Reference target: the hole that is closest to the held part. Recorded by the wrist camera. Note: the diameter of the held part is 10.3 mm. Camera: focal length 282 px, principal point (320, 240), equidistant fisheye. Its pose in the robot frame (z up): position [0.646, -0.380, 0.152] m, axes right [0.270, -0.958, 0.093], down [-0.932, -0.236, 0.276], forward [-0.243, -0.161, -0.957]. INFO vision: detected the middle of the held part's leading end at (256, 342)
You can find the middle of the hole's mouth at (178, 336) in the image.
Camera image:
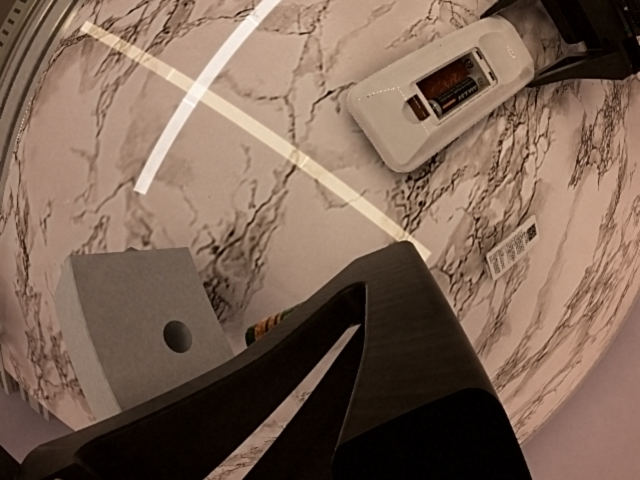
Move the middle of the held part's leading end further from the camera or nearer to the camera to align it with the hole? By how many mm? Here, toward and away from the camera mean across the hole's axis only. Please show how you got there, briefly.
Leading end at (256, 342), hole at (178, 336)
Gap along the axis ≈ 31.1 mm
Pushed straight in, it lands at (198, 364)
Its miss has a component of 6.5 px further from the camera
Scale that way ≈ 2.24 px/mm
Offset = 6.5 / 2.24 = 2.9 mm
=> nearer, 2.9 mm

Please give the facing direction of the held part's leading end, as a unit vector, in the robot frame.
[-0.74, 0.59, -0.32]

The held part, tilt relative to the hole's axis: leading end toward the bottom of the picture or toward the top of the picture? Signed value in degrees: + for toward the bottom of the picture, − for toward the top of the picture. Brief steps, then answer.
Leading end at (256, 342)
10 mm back along its center line: (281, 332)
If it were straight, that would be at (281, 332)
The difference has a component of 0.5 px toward the bottom of the picture
At about 3.75 px/mm, that's 0.5 / 3.75 = 0.1 mm
Its back end leans asin(0.1 / 10) = 1° that way, so its leading end points toward the top of the picture
=> -1

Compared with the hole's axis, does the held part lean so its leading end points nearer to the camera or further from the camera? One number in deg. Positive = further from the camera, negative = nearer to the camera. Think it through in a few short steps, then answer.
Leading end at (256, 342)
10 mm back along its center line: (281, 332)
If it were straight, that would be at (281, 332)
The difference has a component of 0.5 px nearer to the camera
At about 2.3 px/mm, that's 0.5 / 2.3 = 0.2 mm
Its back end leans asin(0.2 / 10) = 1° that way, so its leading end points further from the camera
=> 1

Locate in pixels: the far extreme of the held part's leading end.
(266, 336)

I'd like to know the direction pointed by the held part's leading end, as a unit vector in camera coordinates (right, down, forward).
[-0.79, 0.46, 0.40]

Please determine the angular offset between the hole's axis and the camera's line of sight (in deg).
33°
